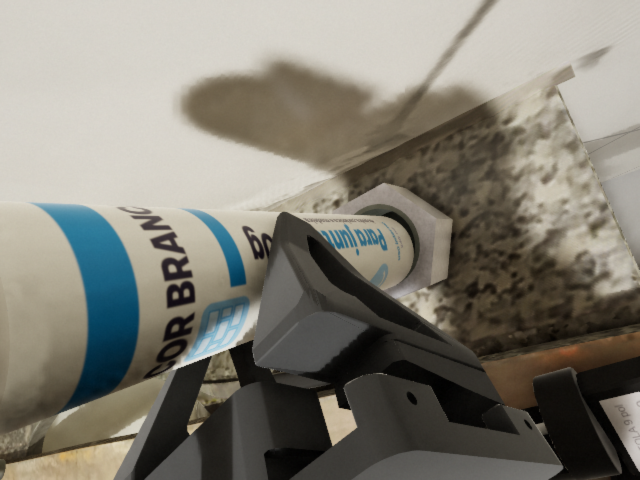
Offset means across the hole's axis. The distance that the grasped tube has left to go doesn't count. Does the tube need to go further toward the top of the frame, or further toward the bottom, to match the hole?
Further toward the top
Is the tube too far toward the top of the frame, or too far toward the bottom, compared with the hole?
Too far toward the bottom
